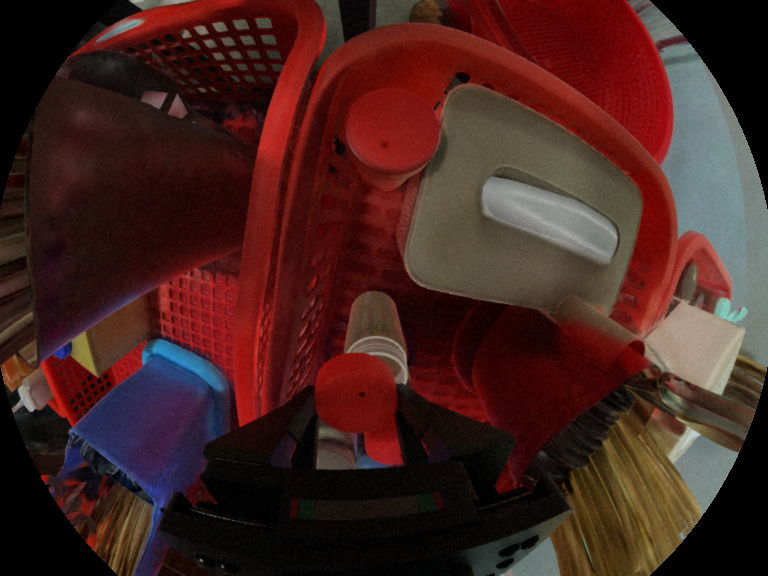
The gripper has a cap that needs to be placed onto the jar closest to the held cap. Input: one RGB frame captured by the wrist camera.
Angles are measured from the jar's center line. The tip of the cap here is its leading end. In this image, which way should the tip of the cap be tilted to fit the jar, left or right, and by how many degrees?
Right, 4.0 degrees
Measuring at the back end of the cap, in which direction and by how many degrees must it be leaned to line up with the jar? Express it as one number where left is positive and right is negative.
+4.0°
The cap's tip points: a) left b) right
a
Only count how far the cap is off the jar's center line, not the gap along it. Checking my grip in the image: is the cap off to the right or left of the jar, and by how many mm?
Left, 11.3 mm
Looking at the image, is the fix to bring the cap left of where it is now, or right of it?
The fix is to bring it right.
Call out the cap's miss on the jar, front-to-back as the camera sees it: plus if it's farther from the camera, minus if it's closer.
+1.9 mm
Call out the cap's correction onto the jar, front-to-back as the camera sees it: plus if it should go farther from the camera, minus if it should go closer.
-1.9 mm
